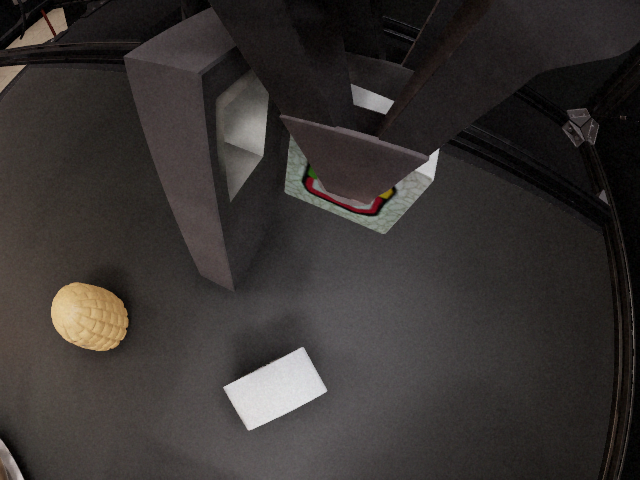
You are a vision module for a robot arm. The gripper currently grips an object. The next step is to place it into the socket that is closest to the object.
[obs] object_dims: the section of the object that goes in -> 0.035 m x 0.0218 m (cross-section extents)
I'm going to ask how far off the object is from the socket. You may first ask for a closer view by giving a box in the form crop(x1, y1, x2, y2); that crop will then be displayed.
crop(210, 0, 500, 290)
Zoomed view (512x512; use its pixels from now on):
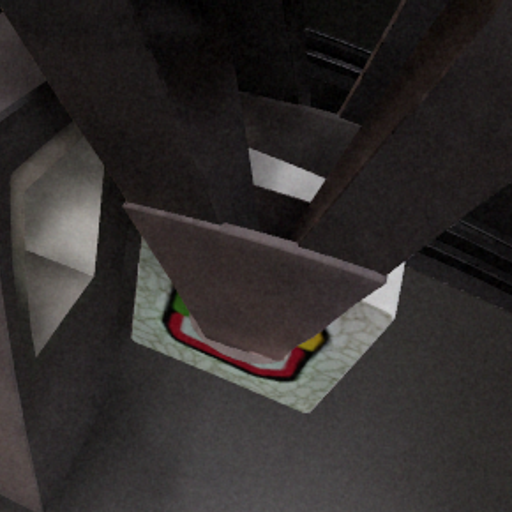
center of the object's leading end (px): [160, 241]
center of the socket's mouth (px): [66, 243]
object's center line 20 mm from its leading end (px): [271, 286]
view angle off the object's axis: 80 degrees
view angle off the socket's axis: 69 degrees
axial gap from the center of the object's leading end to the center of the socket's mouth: 12 mm
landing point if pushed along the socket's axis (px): [96, 216]
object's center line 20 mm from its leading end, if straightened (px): [270, 288]
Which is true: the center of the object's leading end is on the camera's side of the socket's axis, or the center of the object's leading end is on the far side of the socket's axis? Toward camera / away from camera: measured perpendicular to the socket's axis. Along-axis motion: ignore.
far side
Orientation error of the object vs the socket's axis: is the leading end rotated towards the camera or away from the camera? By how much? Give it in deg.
1 degree towards
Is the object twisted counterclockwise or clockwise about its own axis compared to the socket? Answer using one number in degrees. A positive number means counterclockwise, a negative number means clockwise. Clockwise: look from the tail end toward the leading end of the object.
7
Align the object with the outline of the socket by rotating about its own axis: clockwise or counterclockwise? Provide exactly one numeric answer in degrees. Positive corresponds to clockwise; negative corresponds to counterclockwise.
7
